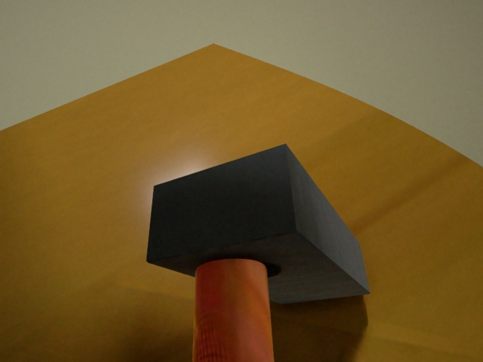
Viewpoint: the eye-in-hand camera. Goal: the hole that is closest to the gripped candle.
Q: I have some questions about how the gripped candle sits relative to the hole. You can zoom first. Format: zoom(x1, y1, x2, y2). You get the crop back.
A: zoom(140, 182, 320, 362)
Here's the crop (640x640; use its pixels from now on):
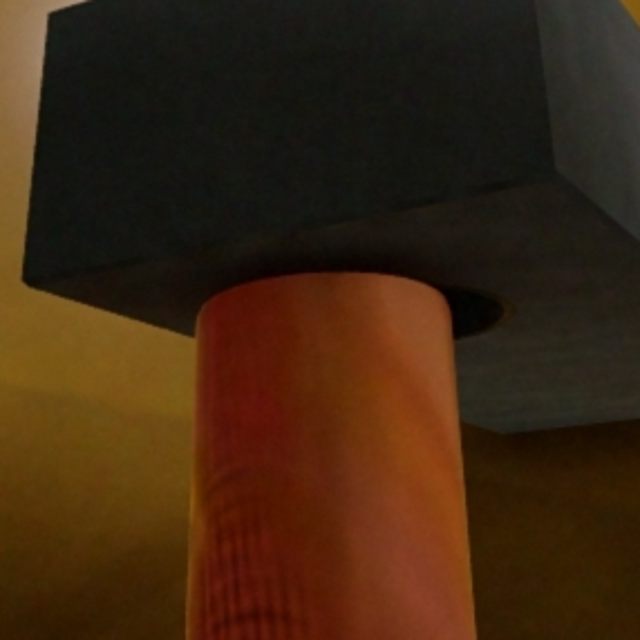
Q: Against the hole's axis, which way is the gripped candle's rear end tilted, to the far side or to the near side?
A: near side
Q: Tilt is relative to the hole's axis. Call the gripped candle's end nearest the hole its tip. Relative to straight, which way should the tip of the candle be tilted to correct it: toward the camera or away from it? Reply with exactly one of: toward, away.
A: toward
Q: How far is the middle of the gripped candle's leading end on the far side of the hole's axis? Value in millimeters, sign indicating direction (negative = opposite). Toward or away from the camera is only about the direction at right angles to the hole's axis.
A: -12.6
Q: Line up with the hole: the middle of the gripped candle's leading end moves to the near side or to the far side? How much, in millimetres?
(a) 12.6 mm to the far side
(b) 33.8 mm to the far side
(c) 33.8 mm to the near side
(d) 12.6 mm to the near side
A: a
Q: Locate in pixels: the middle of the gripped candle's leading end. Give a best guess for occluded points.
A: [323, 311]
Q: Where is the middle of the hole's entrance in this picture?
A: [376, 319]
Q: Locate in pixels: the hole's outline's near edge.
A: [378, 285]
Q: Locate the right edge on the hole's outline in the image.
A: [504, 314]
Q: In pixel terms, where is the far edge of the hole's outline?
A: [375, 347]
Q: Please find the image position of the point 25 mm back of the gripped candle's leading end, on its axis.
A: [332, 580]
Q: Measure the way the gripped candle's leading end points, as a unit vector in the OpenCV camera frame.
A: [-0.05, -0.85, 0.52]
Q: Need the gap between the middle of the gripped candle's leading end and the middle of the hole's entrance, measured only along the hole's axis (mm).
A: 1.9 mm
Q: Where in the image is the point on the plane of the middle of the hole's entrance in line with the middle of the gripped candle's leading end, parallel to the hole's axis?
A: [323, 293]
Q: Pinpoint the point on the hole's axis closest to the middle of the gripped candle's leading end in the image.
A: [377, 336]
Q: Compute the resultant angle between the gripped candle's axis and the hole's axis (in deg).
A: 3°
